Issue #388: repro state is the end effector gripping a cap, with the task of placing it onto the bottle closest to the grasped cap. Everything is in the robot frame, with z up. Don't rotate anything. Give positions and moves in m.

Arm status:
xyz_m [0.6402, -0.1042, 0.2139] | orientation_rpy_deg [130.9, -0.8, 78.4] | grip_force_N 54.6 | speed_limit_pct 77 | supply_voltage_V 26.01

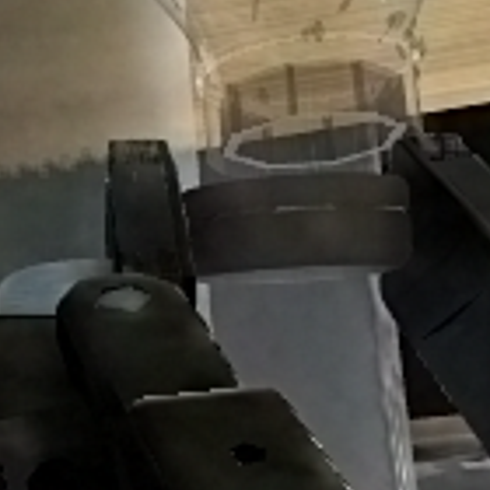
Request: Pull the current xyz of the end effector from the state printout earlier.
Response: [0.6402, -0.1042, 0.2139]
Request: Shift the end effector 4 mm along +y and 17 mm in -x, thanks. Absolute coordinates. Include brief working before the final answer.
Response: Now at [0.6402, -0.1042, 0.2139]
Move by [-0.0170, 0.0040, 0.0000]
x: 0.6402 - 0.0170 = 0.6232
y: -0.1042 + 0.0040 = -0.1002
z: 0.2139 + 0.0000 = 0.2139
=> [0.6232, -0.1002, 0.2139]
